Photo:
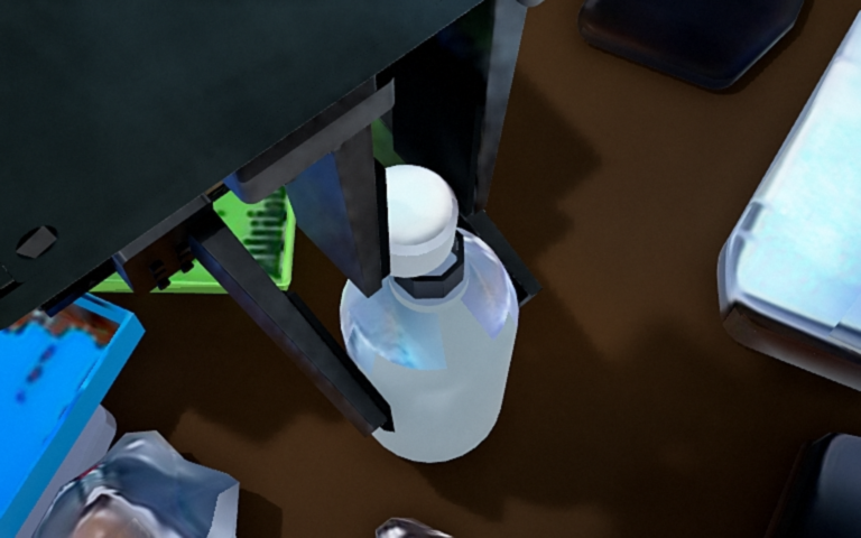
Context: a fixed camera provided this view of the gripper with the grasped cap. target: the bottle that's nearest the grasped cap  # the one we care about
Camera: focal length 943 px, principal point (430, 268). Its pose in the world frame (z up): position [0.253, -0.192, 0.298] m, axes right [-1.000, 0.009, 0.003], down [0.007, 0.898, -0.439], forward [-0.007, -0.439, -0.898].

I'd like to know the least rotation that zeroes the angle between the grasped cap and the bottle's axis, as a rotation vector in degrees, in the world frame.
[2, 3, 0]
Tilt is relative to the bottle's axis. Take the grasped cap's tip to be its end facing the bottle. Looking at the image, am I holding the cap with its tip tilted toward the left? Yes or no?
Yes
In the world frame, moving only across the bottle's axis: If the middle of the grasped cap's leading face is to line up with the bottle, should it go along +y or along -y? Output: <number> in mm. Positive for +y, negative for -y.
2.9
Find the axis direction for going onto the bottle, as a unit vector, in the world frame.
[0.00, 0.00, -1.00]
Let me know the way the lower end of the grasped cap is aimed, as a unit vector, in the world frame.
[0.05, -0.03, -1.00]
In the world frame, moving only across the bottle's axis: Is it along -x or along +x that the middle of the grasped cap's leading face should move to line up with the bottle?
-x
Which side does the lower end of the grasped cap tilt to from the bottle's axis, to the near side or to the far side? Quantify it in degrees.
2° to the far side
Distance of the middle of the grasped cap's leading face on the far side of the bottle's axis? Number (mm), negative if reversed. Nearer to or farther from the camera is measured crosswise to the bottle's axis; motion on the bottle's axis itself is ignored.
3.0
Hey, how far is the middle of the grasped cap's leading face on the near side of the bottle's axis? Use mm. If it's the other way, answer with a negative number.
-3.0
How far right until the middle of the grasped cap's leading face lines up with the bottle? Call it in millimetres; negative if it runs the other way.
5.1
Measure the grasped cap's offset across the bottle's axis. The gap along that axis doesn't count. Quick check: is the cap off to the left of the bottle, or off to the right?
It's off to the left.
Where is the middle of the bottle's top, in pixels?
(428, 249)
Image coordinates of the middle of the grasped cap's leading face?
(405, 232)
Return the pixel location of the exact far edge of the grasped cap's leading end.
(404, 189)
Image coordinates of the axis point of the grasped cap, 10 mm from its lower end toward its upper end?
(406, 211)
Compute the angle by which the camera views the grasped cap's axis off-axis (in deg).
27
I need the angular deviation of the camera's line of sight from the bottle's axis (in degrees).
27
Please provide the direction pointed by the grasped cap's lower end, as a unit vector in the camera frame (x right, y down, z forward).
[-0.05, 0.41, 0.91]
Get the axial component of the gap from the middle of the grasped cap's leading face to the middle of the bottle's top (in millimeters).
2.6
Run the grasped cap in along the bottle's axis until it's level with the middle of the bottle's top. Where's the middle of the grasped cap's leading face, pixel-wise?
(405, 237)
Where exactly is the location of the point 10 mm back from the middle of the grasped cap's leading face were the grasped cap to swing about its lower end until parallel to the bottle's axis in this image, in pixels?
(404, 210)
